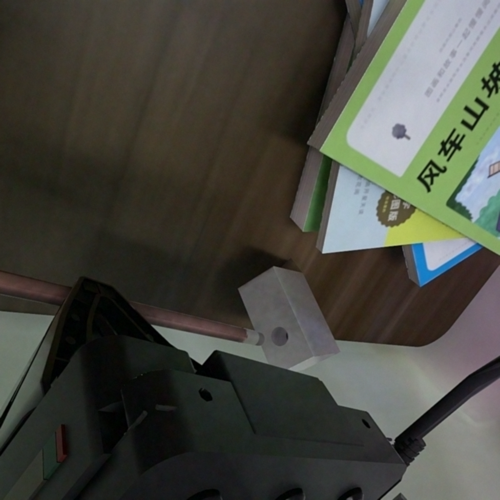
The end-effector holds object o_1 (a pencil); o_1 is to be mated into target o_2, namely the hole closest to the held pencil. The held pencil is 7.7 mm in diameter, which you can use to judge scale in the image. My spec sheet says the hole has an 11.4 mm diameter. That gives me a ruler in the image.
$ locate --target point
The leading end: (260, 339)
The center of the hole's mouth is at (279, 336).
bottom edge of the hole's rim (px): (280, 346)
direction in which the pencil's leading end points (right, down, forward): [0.64, 0.29, 0.71]
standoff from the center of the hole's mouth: 32 mm
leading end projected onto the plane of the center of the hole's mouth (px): (287, 337)
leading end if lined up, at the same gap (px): (252, 338)
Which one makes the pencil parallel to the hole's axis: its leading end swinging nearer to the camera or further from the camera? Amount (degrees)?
further, 8°
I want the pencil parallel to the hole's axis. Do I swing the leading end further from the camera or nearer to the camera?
further
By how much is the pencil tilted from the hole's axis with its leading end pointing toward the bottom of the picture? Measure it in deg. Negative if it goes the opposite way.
+10
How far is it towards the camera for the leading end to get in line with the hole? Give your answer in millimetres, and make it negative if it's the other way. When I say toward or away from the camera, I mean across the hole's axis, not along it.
-5
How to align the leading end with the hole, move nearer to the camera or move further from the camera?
further
